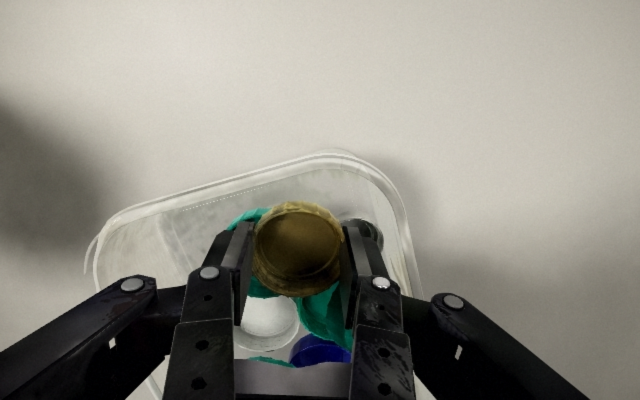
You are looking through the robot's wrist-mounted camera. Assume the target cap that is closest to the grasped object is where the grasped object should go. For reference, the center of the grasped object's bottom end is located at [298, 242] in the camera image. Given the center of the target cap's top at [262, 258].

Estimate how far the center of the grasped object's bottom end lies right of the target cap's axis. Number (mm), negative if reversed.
14.2
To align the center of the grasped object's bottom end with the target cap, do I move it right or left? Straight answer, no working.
Left
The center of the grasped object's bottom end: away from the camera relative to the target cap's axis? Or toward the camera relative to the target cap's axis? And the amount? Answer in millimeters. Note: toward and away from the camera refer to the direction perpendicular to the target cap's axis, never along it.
Toward, 10.9 mm
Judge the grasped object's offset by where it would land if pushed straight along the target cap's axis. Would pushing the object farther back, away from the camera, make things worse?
No
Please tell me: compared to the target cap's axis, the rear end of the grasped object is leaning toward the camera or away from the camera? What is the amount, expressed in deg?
Away, 3°
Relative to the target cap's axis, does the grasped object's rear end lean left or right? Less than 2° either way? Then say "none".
none
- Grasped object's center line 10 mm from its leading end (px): [298, 254]
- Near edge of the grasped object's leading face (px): [306, 199]
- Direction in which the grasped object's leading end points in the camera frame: [-0.04, -0.36, 0.93]
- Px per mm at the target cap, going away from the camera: 2.0
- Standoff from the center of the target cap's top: 1.8 mm
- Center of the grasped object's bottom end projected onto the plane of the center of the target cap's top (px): [298, 240]
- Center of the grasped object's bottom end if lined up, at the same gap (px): [262, 260]
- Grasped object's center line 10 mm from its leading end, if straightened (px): [298, 253]
